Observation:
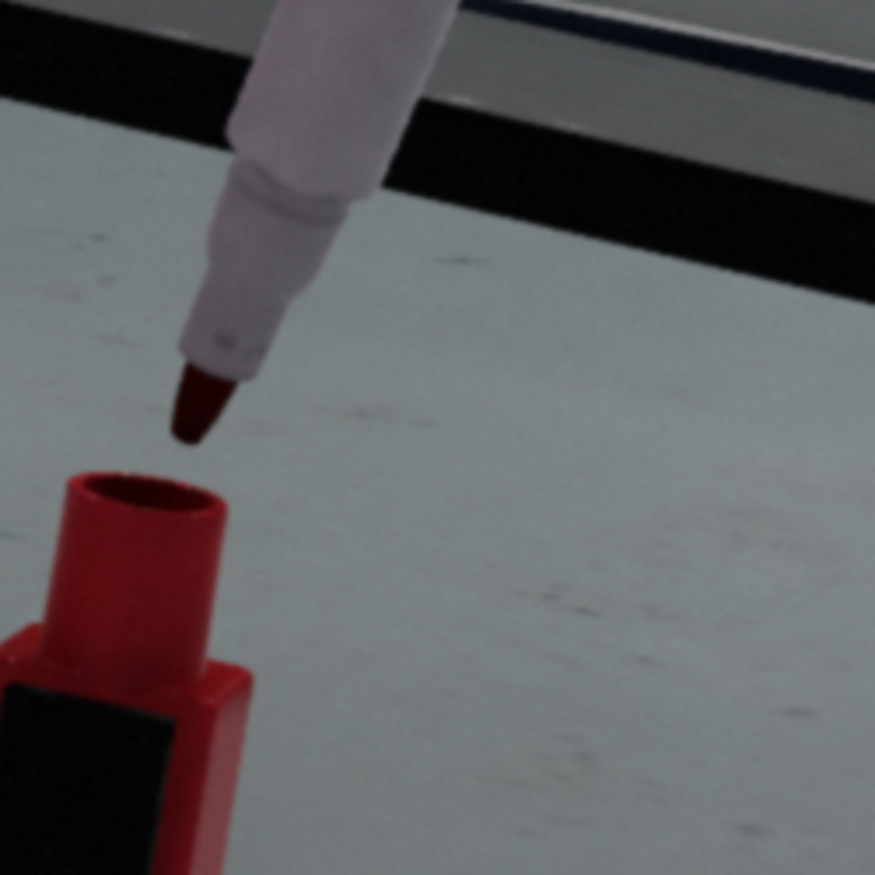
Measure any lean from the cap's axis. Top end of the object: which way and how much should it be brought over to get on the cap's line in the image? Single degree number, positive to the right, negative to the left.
-12°

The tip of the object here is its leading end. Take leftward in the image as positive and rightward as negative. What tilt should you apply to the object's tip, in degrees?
-12°

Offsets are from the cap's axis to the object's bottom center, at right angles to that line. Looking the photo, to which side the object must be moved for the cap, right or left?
Left

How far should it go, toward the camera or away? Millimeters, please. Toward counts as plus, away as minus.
+4 mm

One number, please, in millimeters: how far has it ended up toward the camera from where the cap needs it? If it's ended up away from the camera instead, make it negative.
-4 mm

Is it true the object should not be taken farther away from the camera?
Yes

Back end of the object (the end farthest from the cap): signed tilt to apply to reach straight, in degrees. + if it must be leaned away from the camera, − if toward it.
11°

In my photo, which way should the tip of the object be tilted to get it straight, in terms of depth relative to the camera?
Toward the camera
